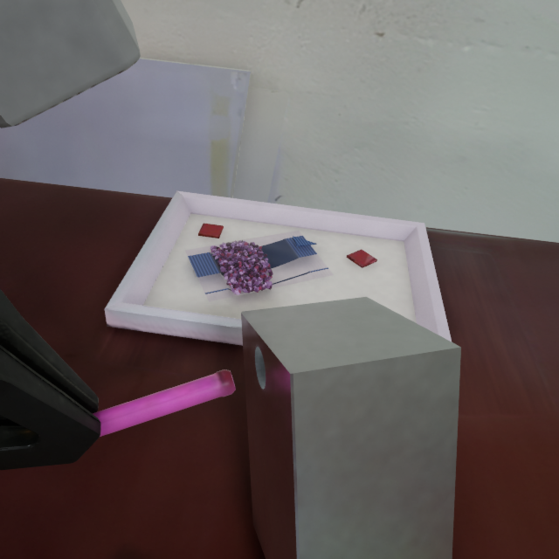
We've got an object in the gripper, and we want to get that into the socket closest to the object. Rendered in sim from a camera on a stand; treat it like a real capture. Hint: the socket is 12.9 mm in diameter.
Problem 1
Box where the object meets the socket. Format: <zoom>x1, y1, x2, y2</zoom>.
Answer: <zoom>130, 270, 300, 440</zoom>
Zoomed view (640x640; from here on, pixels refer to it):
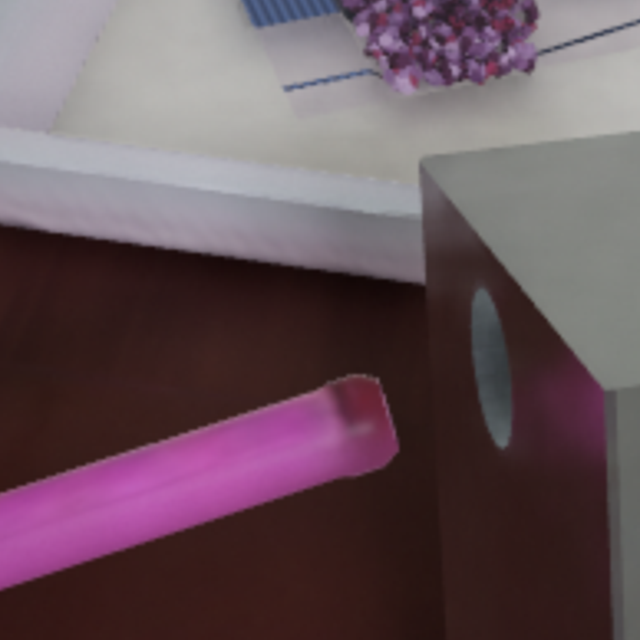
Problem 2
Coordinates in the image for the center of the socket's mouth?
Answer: (491, 367)
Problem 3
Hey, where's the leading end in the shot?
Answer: (388, 414)
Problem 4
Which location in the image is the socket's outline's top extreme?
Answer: (479, 287)
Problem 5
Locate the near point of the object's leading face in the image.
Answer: (387, 416)
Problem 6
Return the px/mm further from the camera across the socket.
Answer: 2.6
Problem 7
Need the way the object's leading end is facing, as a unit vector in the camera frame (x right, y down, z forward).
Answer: [0.95, -0.29, 0.11]
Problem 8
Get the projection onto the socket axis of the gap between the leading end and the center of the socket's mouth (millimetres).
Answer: 8.2 mm
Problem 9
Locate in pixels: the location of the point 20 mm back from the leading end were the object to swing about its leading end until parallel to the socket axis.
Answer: (137, 452)
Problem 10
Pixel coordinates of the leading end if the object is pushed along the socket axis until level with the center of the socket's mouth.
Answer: (486, 398)
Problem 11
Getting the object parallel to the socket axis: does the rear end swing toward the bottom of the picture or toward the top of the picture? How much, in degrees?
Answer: Up, 9°
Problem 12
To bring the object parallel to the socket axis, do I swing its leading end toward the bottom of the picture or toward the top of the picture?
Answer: Down
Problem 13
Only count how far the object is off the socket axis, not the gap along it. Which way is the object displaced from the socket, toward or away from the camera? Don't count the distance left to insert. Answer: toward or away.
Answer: away
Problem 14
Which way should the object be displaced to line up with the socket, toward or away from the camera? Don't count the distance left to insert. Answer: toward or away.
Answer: toward
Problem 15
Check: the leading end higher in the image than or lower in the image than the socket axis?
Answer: Lower
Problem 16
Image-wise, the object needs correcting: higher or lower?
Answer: Higher
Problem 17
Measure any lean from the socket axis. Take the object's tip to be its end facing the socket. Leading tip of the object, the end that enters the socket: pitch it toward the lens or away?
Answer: Away
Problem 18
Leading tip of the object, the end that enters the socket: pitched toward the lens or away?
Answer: Toward the lens
